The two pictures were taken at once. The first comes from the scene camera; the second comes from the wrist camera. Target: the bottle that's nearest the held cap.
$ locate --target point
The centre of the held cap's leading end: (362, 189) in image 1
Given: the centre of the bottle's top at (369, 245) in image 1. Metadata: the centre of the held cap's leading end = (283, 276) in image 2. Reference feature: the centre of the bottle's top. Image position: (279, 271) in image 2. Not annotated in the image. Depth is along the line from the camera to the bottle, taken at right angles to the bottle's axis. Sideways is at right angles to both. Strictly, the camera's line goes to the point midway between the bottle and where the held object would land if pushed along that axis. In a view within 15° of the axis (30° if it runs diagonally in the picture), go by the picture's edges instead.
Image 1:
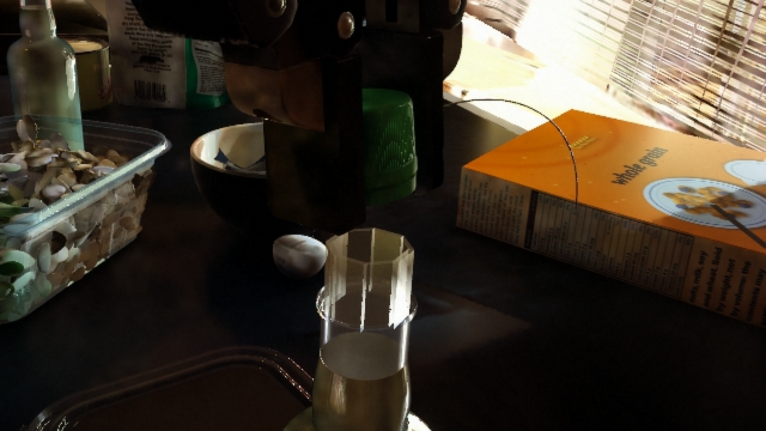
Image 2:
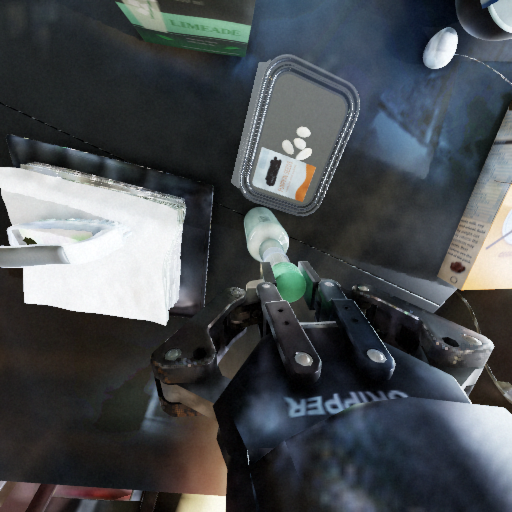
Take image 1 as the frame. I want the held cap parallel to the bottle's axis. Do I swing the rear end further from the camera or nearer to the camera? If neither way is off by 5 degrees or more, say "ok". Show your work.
Leading end at (362, 189)
10 mm back along its center line: (358, 147)
If it were straight, that would be at (364, 147)
The difference has a component of 0.7 px further from the camera
At about 1.41 px/mm, that's 0.7 / 1.41 = 0.5 mm
Its rear end leans asin(0.5 / 10) = 3° that way, so its leading end points nearer to the camera
So: ok

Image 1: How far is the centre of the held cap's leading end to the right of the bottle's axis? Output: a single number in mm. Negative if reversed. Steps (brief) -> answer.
Leading end at (362, 189), bottle at (369, 245)
Gap along the axis ≈ 13.1 mm
Pushed straight on, it lands at (359, 240)
Its miss has a component of 10.4 px to the left
Scale that way ≈ 4.25 px/mm
Offset = 10.4 / 4.25 = 2.4 mm
So: -2.4

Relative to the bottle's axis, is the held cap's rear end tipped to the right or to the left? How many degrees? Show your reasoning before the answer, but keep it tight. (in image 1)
Leading end at (362, 189)
10 mm back along its center line: (358, 147)
If it were straight, that would be at (364, 147)
The difference has a component of 5.4 px to the left
At about 4.44 px/mm, that's 5.4 / 4.44 = 1.2 mm
Its rear end leans asin(1.2 / 10) = 7° that way, so its leading end points to the right
So: 7 degrees left

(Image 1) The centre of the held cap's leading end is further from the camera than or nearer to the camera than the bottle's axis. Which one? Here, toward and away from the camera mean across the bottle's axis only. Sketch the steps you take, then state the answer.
Image 1: leading end at (362, 189), bottle at (369, 245)
Image 2: leading end at (283, 276), bottle at (279, 271)
Let g be the gap along the axis, d the offset away from image 1's camera, and s the offset to the right in image 1
s ≈ -2.4 mm
In image 1 it looks 12.9 mm out along the axis: 0.9 g + 0.43 d = 12.9
In image 2 it looks 1.8 mm across the axis (right is positive): 0.97 d + 0.24 s = 1.8
Solving: g = 13.2 mm, d = 2.4 mm
So: further
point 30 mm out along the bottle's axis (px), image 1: (376, 121)
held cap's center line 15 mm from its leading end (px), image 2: (287, 284)
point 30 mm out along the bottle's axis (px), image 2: (287, 291)
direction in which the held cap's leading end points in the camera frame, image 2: [-0.06, -0.30, 0.95]
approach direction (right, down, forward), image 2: [-0.10, -0.42, 0.90]
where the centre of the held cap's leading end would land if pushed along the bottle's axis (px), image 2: (280, 268)
